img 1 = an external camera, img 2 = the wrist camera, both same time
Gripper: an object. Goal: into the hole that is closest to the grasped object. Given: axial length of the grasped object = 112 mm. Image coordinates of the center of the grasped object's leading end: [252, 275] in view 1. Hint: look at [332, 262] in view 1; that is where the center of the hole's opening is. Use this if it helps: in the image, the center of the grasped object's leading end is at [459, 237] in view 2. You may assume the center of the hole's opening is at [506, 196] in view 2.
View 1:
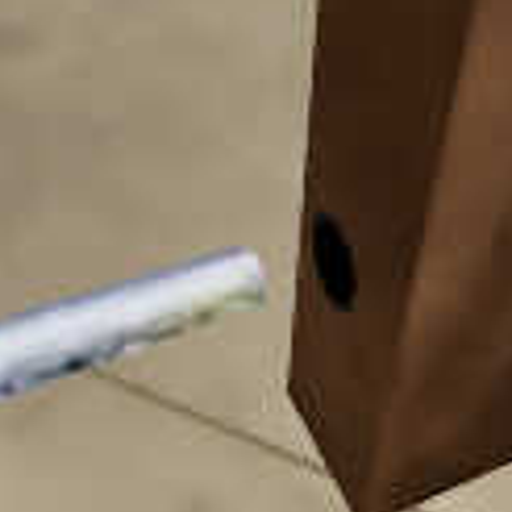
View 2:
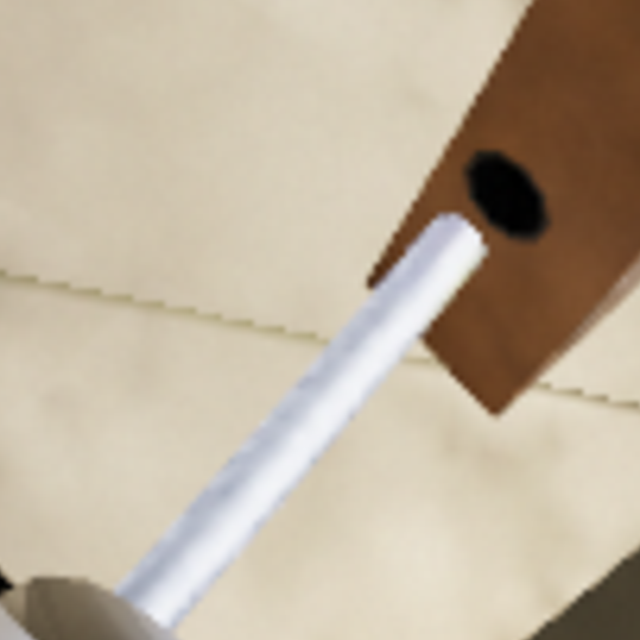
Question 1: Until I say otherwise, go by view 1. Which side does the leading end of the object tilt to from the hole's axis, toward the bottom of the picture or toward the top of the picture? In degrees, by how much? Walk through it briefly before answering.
Leading end at [252, 275]
10 mm back along its center line: [152, 308]
If it were straight, that would be at [145, 301]
The difference has a component of 8.9 px toward the bottom of the picture
At about 11.18 px/mm, that's 8.9 / 11.18 = 0.8 mm
Its back end leans asin(0.8 / 10) = 5° that way, so its leading end points toward the top of the picture
Final answer: 5° up
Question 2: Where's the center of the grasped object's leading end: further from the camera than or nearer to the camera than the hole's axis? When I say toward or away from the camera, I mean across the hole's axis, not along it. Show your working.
View 1: leading end at [252, 275], hole at [332, 262]
View 2: leading end at [459, 237], hole at [506, 196]
Let g be the gap along the axis, d the offset away from view 1's camera, and s the offset downward in view 1
s ≈ -0.7 mm
In view 1 it looks 7.7 mm out along the axis: 0.93 g + 0.36 d = 7.7
In view 2 it looks 0.1 mm across the axis (down is positive): -0.56 d + 0.83 s = 0.1
Solving: g = 8.8 mm, d = -1.2 mm
Final answer: Nearer
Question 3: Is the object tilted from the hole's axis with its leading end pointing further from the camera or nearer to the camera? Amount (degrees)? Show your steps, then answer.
If it were straight, the object would be seen about 75° from end-on
It's seen about 66° from end-on
Its back end leans 75 - 66 = 9° nearer to the camera, so its leading end points further from the camera
Final answer: 9° further
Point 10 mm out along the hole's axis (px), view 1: [239, 286]
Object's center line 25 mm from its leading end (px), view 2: [321, 404]
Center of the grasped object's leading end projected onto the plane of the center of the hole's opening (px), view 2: [514, 192]
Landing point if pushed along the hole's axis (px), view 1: [335, 254]
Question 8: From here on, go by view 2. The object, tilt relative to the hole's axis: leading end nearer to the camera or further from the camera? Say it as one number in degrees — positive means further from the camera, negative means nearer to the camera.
5
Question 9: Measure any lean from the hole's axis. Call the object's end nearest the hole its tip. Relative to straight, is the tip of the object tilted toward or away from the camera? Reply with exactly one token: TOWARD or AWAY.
AWAY
